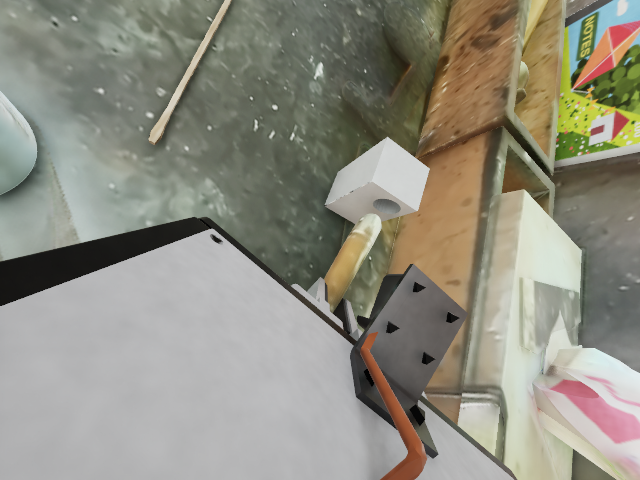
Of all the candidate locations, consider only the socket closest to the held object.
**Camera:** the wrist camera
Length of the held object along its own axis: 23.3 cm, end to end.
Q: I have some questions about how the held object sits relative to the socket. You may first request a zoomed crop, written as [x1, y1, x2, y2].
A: [290, 170, 470, 350]
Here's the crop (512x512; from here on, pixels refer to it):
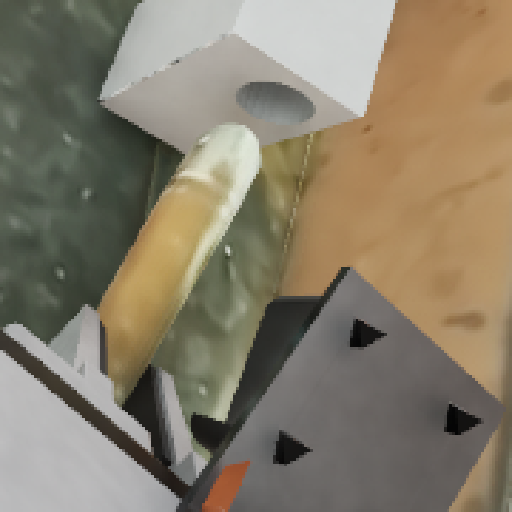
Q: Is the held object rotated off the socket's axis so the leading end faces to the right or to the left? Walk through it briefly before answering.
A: Leading end at [238, 134]
50 mm back along its center line: [151, 289]
If it were straight, that would be at [181, 305]
The difference has a component of 33.6 px to the left
At about 3.97 px/mm, that's 33.6 / 3.97 = 8.5 mm
Its back end leans asin(8.5 / 50) = 10° that way, so its leading end points to the right
Answer: Right
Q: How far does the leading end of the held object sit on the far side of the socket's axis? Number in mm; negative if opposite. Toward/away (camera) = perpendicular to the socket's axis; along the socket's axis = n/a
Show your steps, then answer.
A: Leading end at [238, 134], socket at [274, 104]
Gap along the axis ≈ 16.7 mm
Pushed straight in, it lands at [256, 82]
Its miss has a component of 15.2 px nearer to the camera
Scale that way ≈ 1.72 px/mm
Offset = 15.2 / 1.72 = 8.8 mm
Answer: -8.8
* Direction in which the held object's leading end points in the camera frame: [0.50, -0.81, 0.30]
